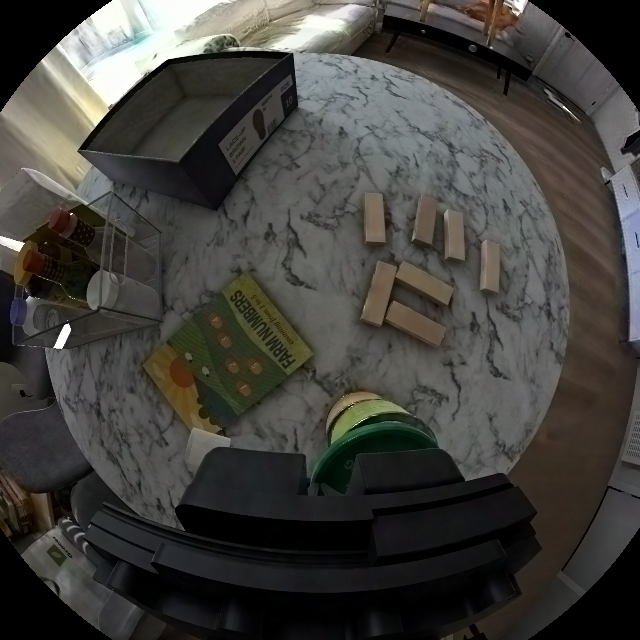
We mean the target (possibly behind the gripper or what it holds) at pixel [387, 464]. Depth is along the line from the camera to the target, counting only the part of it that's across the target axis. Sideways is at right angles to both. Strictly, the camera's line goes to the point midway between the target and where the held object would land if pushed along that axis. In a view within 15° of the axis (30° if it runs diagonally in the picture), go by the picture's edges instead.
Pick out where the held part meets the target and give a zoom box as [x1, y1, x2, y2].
[250, 380, 460, 590]
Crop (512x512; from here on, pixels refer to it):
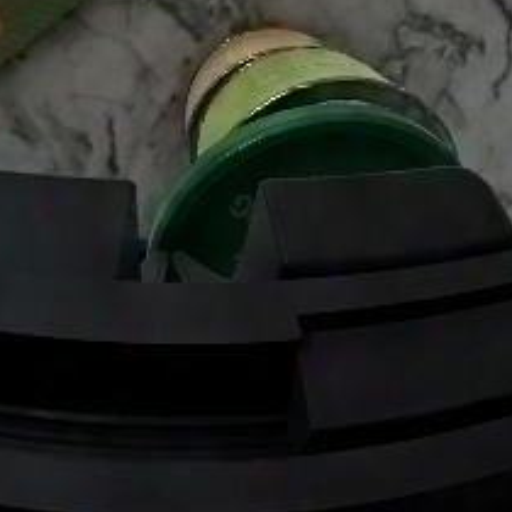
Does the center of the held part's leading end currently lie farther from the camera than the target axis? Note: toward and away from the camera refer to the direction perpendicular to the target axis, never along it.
No
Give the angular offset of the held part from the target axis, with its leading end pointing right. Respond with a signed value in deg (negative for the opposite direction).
0
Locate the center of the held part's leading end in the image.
(317, 256)
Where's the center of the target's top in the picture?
(335, 206)
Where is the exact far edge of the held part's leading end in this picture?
(370, 357)
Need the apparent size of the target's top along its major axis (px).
273
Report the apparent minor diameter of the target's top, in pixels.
229
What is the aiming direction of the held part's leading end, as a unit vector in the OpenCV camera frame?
[0.00, 0.09, 1.00]
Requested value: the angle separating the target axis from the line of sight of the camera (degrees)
27
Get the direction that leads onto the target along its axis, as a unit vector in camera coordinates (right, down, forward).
[0.02, 0.14, 0.99]
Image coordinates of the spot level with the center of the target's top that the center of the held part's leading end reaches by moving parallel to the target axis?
(297, 209)
